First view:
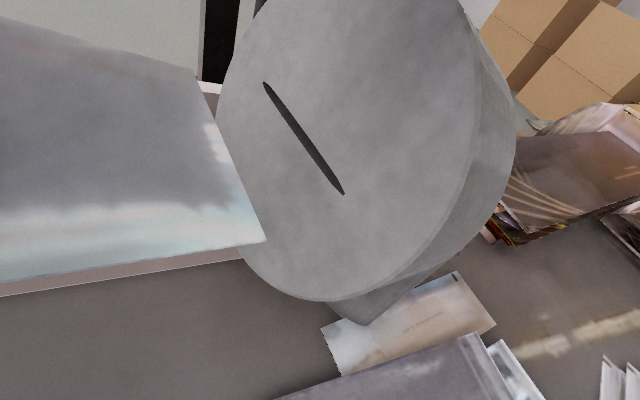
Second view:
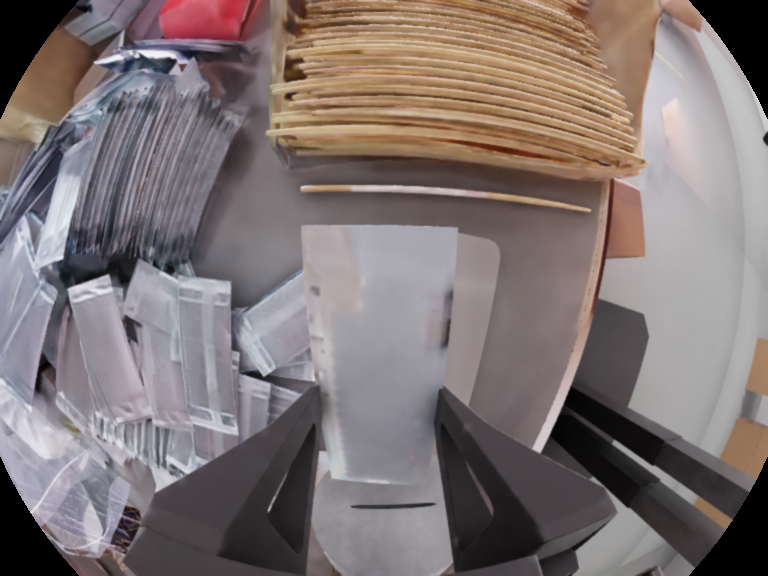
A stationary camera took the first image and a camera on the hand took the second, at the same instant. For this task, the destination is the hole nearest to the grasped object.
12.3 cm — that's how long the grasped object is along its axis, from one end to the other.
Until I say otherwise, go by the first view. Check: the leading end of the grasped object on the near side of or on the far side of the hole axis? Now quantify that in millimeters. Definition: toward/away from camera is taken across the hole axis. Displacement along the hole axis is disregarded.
near side, 6 mm
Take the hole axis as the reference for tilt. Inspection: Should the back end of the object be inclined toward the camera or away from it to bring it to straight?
The back end should be inclined 2° toward the camera.
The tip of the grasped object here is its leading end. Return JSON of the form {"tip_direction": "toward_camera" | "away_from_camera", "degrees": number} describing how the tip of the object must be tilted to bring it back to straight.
{"tip_direction": "away_from_camera", "degrees": 2}
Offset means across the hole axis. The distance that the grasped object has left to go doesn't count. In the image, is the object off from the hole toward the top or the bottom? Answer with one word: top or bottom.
bottom
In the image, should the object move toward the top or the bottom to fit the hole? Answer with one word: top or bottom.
top
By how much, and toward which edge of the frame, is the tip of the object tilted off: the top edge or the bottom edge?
4° toward the top edge
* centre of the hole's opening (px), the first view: [298, 131]
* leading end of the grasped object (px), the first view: [223, 143]
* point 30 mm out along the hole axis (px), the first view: [198, 104]
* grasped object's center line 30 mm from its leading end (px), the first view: [30, 122]
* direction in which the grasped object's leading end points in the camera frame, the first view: [0.69, -0.03, 0.72]
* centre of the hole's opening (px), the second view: [393, 506]
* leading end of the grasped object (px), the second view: [378, 482]
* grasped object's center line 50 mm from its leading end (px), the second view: [377, 415]
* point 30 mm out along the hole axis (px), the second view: [396, 483]
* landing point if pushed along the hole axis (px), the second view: [378, 503]
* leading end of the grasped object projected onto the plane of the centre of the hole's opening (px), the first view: [308, 158]
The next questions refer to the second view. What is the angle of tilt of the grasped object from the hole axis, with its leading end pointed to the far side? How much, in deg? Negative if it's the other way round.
-4
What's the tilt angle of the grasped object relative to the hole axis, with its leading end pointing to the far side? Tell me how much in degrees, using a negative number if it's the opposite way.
-4
